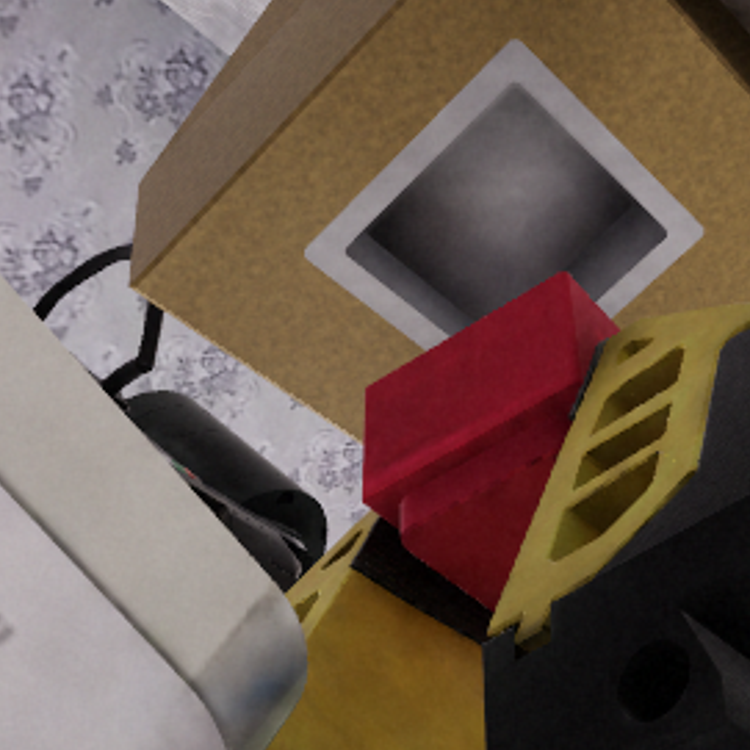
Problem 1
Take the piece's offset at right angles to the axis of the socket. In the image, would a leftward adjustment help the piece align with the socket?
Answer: No

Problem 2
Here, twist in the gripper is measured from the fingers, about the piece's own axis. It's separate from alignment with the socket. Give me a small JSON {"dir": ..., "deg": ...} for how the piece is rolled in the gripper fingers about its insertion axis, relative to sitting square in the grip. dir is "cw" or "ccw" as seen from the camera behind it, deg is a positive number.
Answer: {"dir": "cw", "deg": 6}

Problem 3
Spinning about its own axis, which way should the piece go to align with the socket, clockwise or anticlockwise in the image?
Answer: It should go anticlockwise.

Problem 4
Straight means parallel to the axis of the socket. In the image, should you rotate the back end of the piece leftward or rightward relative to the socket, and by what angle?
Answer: Rightward, 10°

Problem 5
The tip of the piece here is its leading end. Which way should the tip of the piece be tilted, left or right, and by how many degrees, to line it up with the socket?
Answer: Left, 10 degrees

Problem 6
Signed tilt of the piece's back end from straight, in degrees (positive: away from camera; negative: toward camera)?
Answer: +9°

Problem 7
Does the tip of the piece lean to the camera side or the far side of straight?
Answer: It leans to the camera side, by 9°.

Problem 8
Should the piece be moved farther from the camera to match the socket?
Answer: No

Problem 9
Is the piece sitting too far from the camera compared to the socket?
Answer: Yes

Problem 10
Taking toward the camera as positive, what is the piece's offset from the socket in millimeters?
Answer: -4.0 mm
